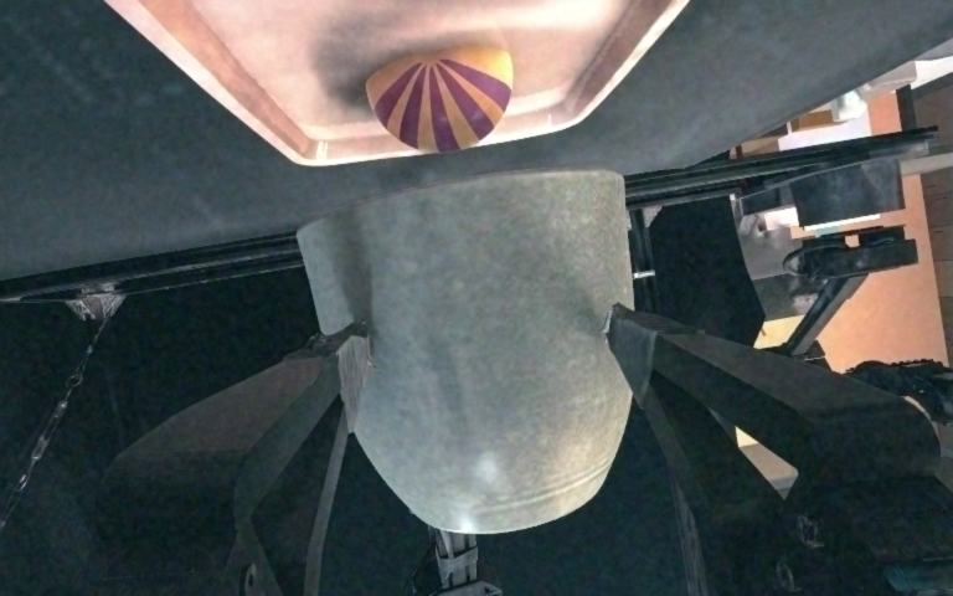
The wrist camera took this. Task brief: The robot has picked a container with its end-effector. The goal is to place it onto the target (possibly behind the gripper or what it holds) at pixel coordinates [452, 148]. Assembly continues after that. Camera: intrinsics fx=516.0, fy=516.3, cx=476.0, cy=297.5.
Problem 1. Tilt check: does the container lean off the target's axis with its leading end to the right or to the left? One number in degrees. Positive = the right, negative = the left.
0
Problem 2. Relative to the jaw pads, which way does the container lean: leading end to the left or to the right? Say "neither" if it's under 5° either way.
Left
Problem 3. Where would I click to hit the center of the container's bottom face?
(462, 209)
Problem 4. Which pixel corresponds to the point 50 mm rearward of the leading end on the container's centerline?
(483, 334)
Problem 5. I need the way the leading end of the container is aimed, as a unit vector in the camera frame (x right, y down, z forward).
[-0.16, -0.99, -0.02]
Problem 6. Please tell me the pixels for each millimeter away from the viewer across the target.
0.7
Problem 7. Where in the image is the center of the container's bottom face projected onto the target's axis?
(462, 208)
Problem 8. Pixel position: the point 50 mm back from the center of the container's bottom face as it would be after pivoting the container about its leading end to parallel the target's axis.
(483, 334)
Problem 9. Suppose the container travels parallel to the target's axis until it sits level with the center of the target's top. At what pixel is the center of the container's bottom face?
(452, 149)
